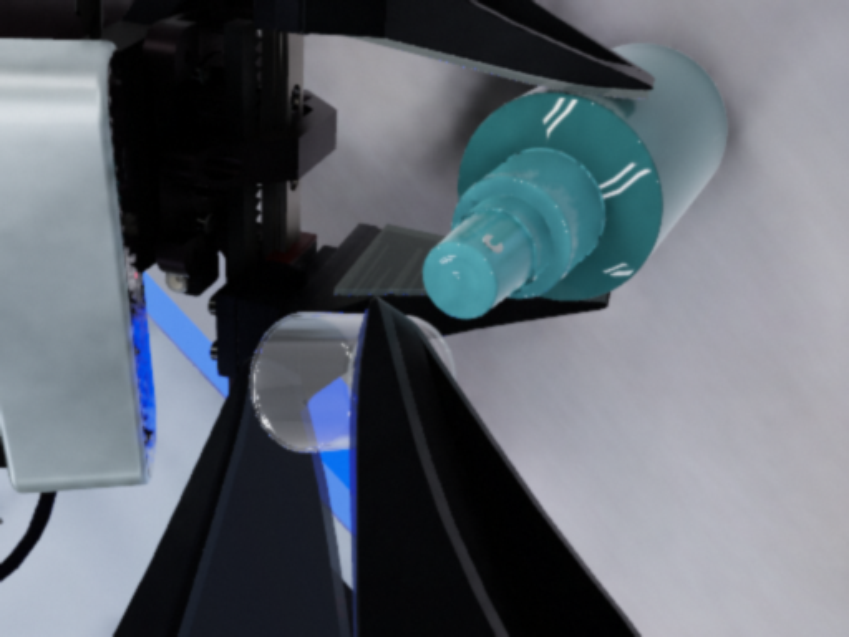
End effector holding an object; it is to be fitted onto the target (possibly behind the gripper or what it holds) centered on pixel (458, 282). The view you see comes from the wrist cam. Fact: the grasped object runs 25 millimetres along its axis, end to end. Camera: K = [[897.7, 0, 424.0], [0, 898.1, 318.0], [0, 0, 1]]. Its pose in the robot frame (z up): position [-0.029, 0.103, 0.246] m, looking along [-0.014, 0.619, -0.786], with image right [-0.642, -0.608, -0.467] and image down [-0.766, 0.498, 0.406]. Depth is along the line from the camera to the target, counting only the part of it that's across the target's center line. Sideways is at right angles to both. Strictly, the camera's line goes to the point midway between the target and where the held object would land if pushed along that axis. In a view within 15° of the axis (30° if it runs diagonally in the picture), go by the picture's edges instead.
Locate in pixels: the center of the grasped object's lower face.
(400, 379)
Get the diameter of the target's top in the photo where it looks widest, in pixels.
83 px
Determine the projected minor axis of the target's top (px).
68 px
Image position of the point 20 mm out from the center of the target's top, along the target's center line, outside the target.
(401, 330)
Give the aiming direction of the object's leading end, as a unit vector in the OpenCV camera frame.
[0.52, 0.04, 0.85]
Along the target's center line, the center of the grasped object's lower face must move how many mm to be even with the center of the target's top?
20.6 mm
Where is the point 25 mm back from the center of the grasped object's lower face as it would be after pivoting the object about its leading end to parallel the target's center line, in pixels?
(312, 462)
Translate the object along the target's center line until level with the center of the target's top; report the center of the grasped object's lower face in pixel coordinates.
(457, 326)
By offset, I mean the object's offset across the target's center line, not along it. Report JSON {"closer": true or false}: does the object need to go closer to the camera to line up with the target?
{"closer": true}
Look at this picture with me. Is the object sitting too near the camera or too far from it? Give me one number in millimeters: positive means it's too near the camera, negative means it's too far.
-6.5 mm
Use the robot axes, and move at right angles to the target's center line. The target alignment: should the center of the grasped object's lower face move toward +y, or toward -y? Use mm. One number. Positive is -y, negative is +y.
+6.3
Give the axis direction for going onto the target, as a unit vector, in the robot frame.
[0.00, 0.00, -1.00]
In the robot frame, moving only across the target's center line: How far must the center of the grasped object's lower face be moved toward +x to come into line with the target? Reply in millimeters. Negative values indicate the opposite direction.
+6.0
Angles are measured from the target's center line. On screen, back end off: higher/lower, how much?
Higher, 22°
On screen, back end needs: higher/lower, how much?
Lower, 22°
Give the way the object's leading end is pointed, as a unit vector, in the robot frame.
[-0.38, 0.23, -0.90]
